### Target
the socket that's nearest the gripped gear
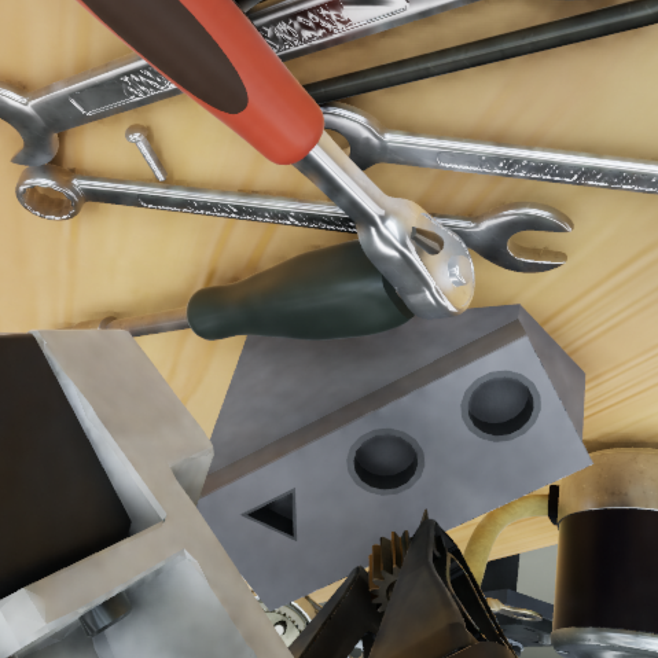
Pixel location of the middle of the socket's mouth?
(385, 462)
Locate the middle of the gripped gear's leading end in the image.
(402, 557)
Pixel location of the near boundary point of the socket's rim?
(384, 434)
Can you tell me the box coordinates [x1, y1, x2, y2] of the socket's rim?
[353, 434, 417, 489]
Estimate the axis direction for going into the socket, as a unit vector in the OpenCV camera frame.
[-0.02, -0.36, 0.93]
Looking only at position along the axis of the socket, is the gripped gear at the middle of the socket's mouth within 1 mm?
no
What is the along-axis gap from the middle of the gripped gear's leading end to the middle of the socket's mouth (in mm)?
36
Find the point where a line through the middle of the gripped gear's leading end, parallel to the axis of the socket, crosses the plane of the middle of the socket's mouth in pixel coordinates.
(398, 479)
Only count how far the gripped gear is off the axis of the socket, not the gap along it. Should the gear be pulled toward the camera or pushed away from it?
pulled
